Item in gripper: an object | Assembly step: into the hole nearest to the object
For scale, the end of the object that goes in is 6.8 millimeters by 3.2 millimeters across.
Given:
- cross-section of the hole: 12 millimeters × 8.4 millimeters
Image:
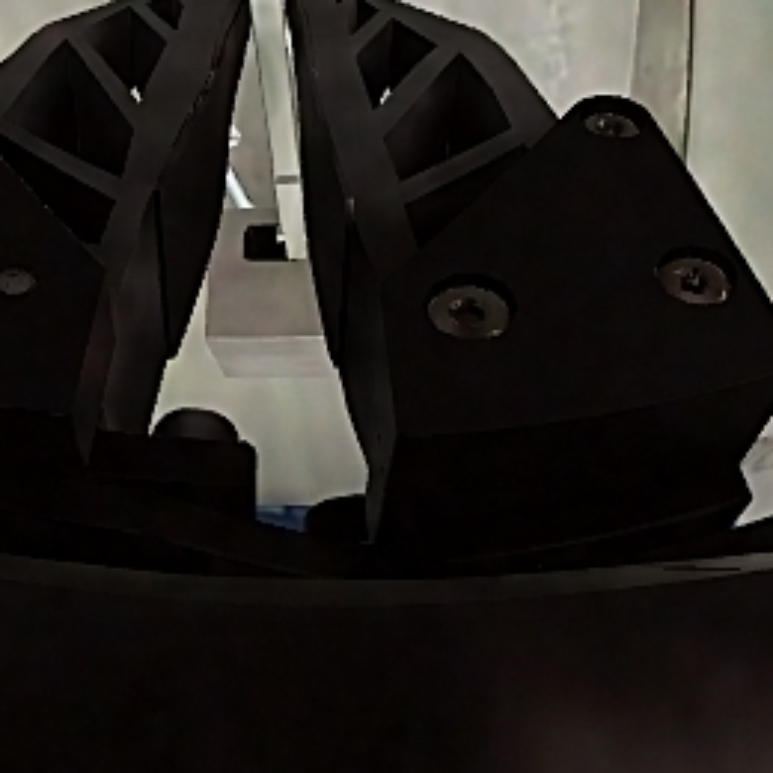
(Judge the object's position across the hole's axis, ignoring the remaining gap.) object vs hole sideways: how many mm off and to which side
4.6 mm, right

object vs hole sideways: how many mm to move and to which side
4.6 mm, left

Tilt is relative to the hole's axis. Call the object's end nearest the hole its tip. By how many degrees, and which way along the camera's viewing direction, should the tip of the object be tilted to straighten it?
6° away from the camera

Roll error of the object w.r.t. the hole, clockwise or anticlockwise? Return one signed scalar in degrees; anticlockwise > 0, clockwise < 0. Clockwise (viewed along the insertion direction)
2

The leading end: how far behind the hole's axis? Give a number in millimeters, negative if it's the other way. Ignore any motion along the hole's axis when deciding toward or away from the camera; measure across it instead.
-6.0

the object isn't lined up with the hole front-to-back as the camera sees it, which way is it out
forward, toward the camera

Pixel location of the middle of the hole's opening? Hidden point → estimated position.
(273, 242)

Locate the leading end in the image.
(296, 253)

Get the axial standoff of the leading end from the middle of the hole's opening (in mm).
5.6

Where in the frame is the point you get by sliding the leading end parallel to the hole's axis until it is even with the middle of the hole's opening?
(298, 262)

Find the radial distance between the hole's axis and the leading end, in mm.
7.6
